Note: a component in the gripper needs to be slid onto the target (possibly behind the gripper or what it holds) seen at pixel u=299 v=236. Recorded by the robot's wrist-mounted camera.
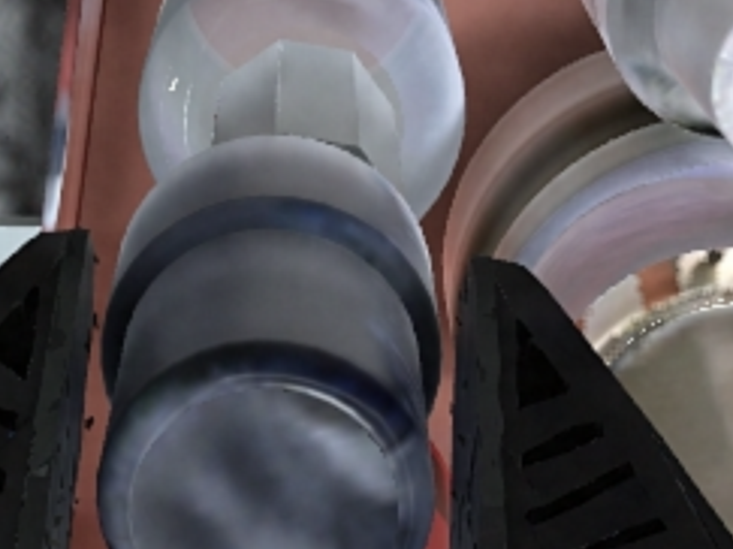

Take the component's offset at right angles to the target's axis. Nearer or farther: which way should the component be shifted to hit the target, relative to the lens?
Farther
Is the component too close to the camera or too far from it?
Too close
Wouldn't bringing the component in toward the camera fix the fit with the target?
No
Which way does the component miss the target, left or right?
left
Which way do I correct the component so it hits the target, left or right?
right
